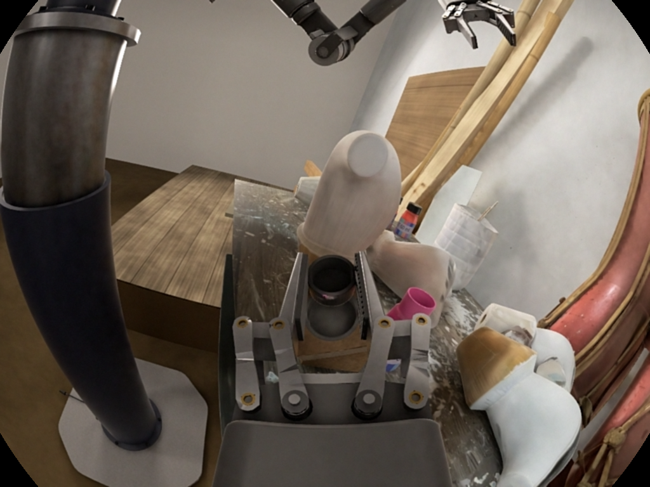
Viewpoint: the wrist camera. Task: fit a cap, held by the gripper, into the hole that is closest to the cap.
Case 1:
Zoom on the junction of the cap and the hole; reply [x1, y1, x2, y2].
[260, 210, 410, 360]
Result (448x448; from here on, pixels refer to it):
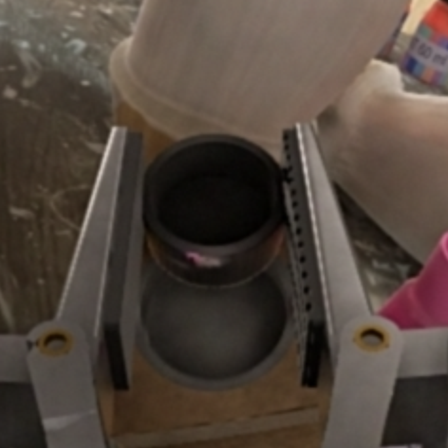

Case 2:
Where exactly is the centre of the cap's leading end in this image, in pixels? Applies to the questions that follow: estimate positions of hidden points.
(214, 229)

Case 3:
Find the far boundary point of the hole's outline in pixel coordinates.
(200, 242)

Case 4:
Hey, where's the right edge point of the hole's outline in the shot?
(286, 293)

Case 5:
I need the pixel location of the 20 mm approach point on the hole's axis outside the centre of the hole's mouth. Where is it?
(207, 282)

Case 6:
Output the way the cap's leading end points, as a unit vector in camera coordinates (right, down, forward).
[0.04, 0.65, 0.76]

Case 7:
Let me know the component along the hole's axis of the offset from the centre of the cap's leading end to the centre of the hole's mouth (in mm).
8 mm

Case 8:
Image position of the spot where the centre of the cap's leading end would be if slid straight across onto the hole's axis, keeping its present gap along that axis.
(211, 298)

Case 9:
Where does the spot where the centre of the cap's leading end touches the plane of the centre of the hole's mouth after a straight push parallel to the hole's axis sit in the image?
(216, 241)

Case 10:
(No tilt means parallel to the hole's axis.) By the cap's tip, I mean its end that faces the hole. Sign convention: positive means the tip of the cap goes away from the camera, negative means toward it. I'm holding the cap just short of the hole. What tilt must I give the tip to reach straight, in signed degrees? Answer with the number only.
7

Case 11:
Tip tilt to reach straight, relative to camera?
7° away from the camera.

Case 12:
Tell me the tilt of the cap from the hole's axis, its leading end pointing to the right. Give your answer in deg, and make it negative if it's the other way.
-4

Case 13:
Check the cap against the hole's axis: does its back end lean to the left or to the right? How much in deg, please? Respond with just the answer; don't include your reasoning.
right, 4°

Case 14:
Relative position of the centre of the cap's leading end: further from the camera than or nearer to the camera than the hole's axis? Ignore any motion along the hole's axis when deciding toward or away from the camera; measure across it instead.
further

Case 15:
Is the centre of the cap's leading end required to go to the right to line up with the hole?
no

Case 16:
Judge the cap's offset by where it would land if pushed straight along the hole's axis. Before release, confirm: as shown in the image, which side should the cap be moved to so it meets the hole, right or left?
Left
